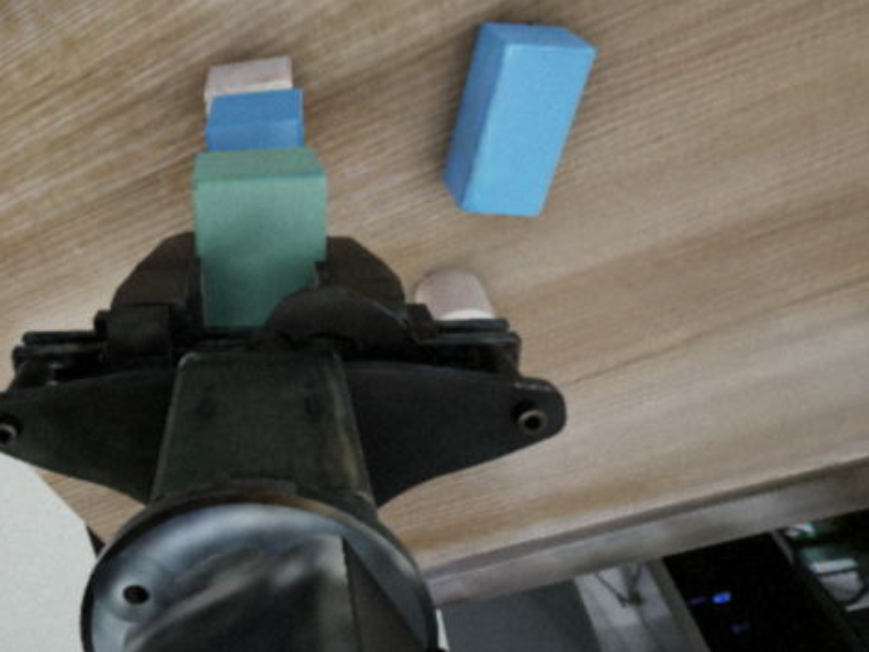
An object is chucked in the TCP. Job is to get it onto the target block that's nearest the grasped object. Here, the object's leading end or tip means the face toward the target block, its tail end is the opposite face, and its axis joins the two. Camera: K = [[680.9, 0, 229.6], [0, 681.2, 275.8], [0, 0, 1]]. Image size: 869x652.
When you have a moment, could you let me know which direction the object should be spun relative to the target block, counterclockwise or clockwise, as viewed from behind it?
Counterclockwise

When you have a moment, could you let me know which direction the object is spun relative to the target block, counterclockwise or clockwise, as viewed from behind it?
Clockwise

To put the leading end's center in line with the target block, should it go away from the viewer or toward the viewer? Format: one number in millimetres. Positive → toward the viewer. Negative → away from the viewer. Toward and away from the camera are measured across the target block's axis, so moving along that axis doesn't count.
-4.5

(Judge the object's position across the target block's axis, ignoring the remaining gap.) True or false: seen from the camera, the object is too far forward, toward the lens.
True

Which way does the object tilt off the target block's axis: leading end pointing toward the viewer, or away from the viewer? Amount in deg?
11 degrees away

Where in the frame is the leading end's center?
[258, 259]

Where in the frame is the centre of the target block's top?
[260, 215]

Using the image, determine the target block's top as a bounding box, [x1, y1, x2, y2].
[203, 118, 311, 297]

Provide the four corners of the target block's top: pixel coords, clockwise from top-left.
[203, 126], [303, 118], [311, 292], [225, 297]

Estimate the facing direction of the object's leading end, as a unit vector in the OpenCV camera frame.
[0.04, -0.38, 0.92]

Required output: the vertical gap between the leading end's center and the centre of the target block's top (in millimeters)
34.2

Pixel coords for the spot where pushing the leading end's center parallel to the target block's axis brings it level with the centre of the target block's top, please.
[260, 202]

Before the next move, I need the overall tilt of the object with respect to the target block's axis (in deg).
11
